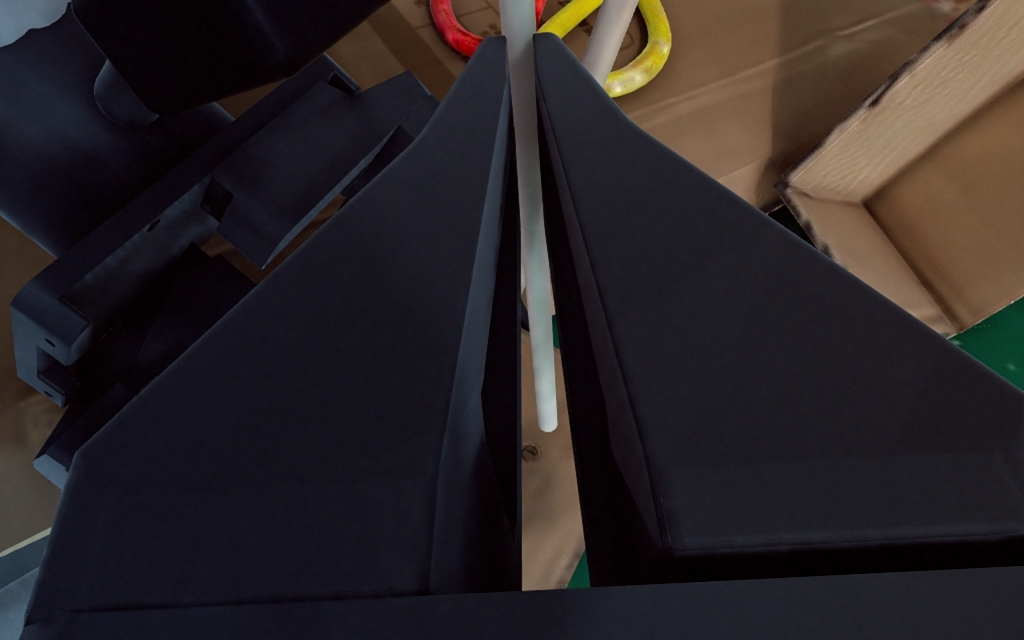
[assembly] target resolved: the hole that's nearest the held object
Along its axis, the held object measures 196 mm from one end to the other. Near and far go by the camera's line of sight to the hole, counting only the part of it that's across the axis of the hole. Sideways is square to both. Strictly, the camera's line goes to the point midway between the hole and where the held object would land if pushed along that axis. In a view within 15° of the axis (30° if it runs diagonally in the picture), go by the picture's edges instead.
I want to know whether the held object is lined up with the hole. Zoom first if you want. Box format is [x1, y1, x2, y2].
[490, 360, 640, 510]
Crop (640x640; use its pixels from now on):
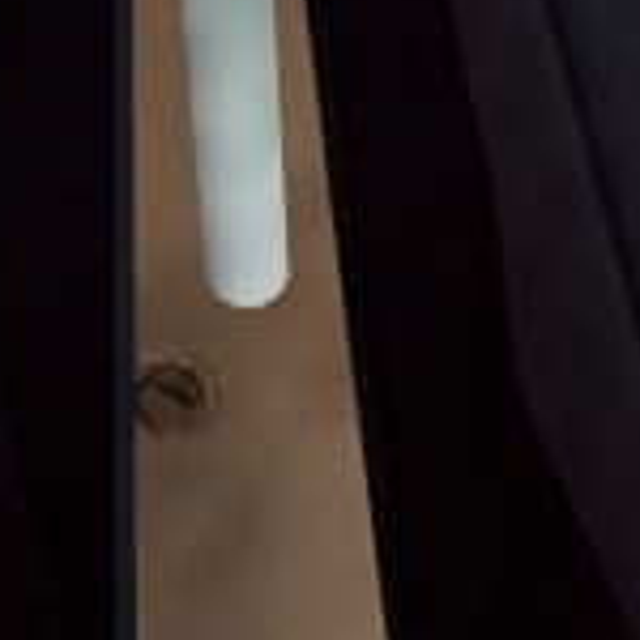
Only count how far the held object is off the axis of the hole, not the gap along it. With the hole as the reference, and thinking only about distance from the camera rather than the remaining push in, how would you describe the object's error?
Closer to the camera than the target
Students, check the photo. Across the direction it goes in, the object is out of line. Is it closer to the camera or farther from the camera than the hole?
Closer
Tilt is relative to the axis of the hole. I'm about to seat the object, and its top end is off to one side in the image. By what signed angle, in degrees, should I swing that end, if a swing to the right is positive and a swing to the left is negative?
15°
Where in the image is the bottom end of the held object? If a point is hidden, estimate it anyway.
[247, 276]
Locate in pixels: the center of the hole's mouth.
[171, 393]
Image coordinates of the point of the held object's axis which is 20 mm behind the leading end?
[233, 90]
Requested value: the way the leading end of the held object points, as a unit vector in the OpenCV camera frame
[0.08, 0.61, 0.79]
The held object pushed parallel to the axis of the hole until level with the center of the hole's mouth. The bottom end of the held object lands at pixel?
[165, 427]
